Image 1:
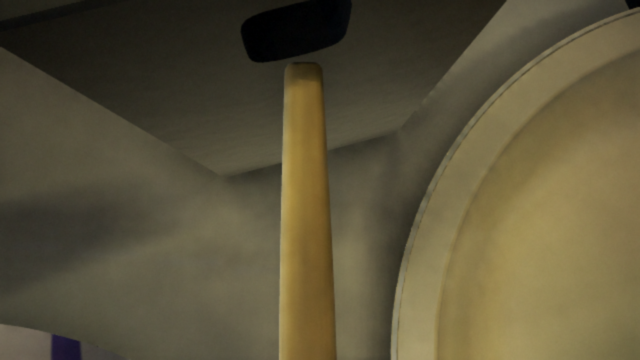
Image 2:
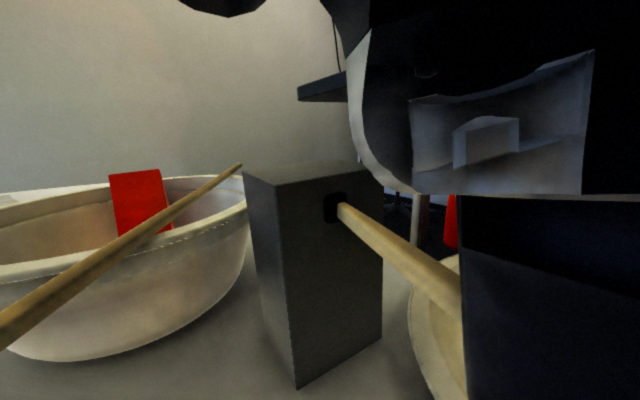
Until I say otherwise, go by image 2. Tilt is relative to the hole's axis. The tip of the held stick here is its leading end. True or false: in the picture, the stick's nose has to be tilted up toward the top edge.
False

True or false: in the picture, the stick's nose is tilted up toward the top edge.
True

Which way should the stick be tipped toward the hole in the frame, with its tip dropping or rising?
dropping

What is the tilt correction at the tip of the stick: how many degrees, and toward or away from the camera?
12° toward the camera

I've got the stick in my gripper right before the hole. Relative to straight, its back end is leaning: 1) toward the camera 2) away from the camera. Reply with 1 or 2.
1
